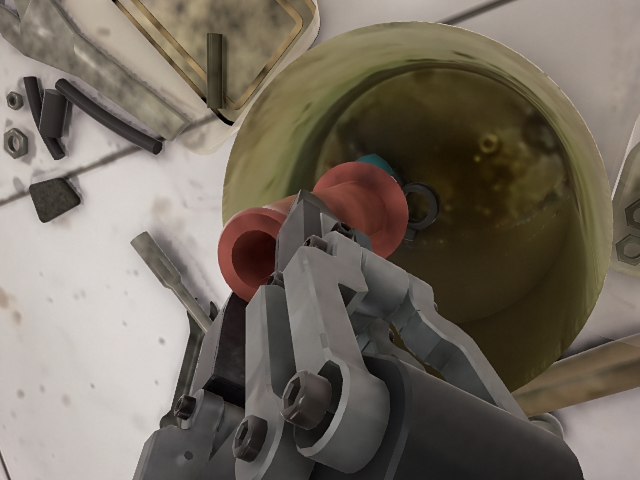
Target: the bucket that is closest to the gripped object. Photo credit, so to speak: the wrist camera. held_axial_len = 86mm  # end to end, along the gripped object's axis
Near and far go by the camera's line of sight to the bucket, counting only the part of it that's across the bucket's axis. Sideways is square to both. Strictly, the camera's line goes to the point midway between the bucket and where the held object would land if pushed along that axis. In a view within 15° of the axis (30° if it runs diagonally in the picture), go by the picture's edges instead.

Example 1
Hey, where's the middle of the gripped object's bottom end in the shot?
x=358, y=213

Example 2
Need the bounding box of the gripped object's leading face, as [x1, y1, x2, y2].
[312, 161, 408, 262]

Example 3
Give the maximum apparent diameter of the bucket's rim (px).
393

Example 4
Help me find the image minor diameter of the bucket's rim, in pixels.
375

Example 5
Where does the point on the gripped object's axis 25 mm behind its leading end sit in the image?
x=337, y=223

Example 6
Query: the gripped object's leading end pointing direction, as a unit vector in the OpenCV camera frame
[0.39, -0.19, 0.90]

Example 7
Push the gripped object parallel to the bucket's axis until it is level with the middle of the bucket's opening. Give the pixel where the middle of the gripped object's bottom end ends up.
x=361, y=211

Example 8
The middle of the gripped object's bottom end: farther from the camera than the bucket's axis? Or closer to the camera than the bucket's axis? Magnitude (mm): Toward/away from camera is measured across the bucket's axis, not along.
6.8 mm farther

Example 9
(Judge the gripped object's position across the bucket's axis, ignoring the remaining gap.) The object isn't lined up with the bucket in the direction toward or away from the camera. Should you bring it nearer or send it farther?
Nearer
